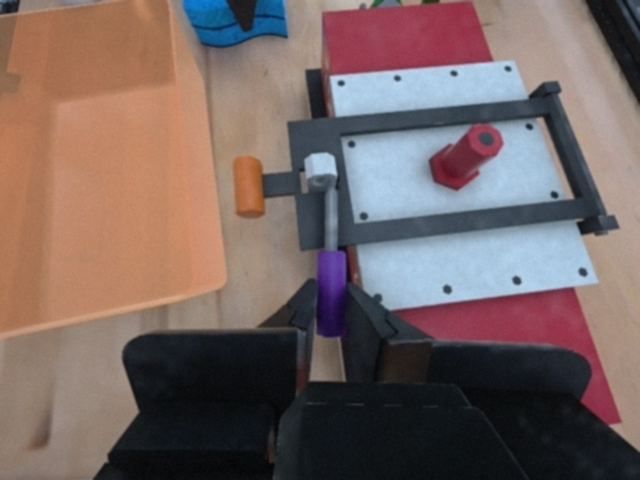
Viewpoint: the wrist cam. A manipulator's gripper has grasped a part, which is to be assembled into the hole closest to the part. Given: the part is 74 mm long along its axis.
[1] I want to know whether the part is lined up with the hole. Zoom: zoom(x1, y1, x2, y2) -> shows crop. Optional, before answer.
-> zoom(270, 150, 370, 250)
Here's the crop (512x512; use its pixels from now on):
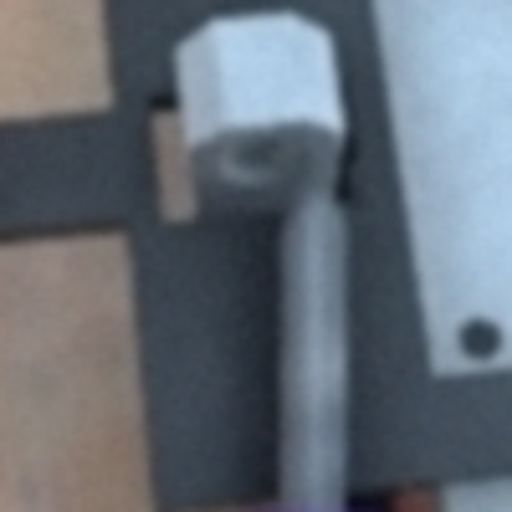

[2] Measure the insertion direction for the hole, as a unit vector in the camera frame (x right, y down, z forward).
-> [-0.12, -0.97, 0.19]

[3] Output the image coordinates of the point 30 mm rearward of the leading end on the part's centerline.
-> [312, 478]

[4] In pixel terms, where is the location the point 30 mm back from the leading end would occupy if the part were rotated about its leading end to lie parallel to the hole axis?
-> [354, 473]

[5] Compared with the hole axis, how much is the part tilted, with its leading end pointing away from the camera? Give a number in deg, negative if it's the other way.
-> -3

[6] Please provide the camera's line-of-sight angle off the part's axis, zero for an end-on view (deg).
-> 69 deg

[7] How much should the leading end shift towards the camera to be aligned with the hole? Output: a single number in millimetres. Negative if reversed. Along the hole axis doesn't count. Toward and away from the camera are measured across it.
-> -1.7

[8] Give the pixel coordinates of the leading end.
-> [314, 189]

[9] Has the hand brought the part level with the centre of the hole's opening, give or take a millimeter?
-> No

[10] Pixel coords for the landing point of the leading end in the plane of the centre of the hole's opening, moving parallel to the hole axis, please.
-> [308, 147]

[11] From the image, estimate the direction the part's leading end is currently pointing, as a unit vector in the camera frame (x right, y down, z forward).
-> [0.01, -0.99, 0.13]

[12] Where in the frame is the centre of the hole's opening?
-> [265, 161]
